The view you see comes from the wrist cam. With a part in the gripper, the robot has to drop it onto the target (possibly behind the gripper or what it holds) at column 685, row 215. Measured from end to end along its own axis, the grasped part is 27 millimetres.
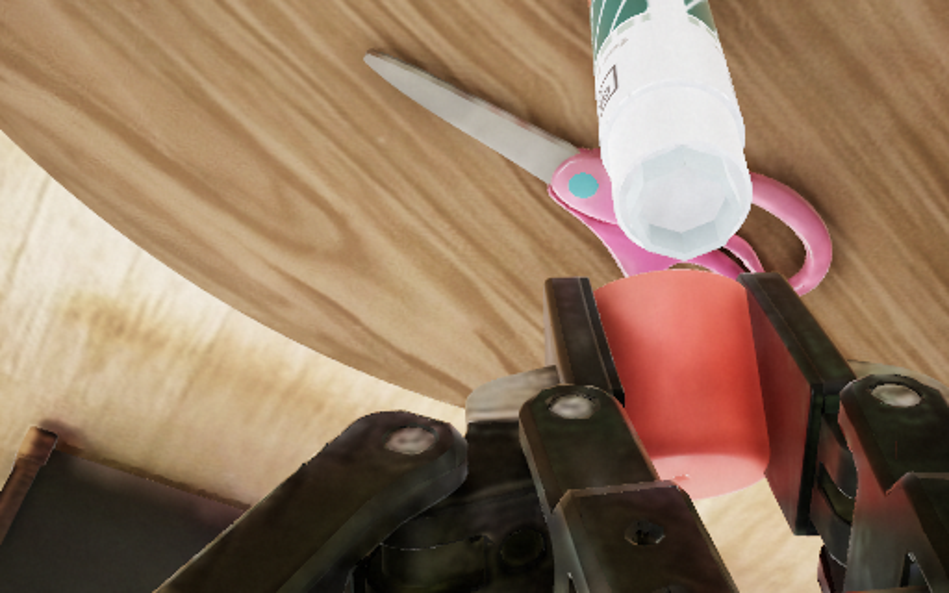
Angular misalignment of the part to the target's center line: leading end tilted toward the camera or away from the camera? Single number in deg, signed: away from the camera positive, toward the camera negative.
-26.4
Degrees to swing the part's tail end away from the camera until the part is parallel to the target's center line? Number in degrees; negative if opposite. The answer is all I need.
-26.4
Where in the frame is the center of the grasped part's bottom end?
(660, 309)
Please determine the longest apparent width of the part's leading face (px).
177 px
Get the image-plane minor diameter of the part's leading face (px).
74 px
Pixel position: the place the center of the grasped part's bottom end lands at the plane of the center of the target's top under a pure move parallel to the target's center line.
(648, 217)
